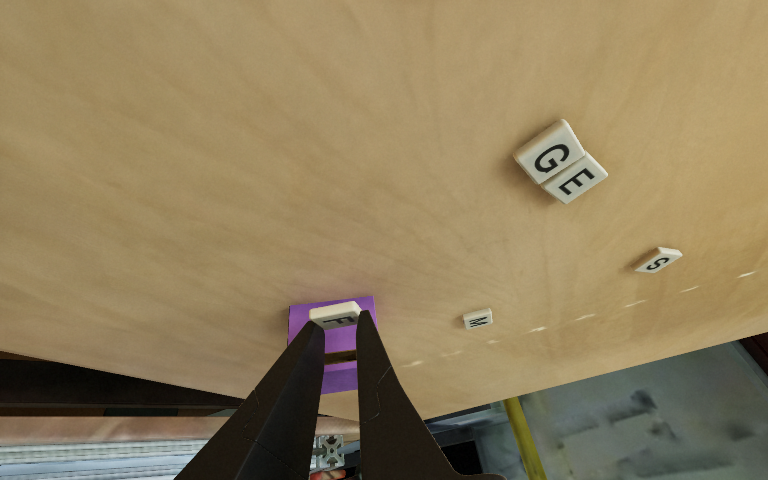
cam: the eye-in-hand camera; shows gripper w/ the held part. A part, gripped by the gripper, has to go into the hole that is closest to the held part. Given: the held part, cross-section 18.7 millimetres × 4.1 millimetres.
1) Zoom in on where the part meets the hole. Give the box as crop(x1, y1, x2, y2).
crop(290, 260, 400, 370)
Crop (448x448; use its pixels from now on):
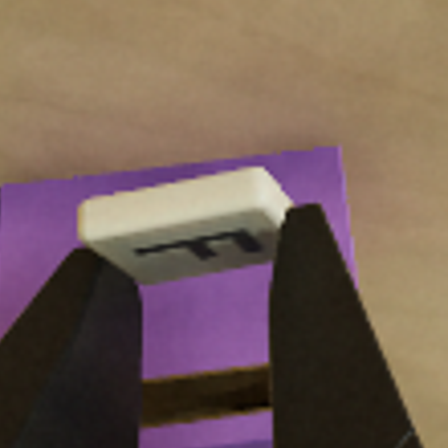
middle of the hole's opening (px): (203,395)
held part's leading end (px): (225,254)
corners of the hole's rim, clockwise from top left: (121,386), (283,364), (287,405), (121,427)
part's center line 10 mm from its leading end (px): (196,227)
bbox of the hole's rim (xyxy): [121, 364, 287, 427]
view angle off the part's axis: 22 degrees
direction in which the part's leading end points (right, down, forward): [0.18, 0.47, 0.86]
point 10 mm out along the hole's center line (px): (194,364)
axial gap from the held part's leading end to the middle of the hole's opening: 26.9 mm
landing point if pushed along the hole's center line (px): (246,351)
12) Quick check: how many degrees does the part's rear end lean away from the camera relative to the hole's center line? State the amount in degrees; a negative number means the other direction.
-7
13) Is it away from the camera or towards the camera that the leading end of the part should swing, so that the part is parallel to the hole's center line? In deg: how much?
7 degrees towards
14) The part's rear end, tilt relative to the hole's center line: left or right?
left
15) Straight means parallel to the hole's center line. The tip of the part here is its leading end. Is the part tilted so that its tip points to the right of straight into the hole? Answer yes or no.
yes
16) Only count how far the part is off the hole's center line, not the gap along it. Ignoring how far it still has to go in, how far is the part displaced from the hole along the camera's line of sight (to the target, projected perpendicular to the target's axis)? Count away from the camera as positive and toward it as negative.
+3.6 mm
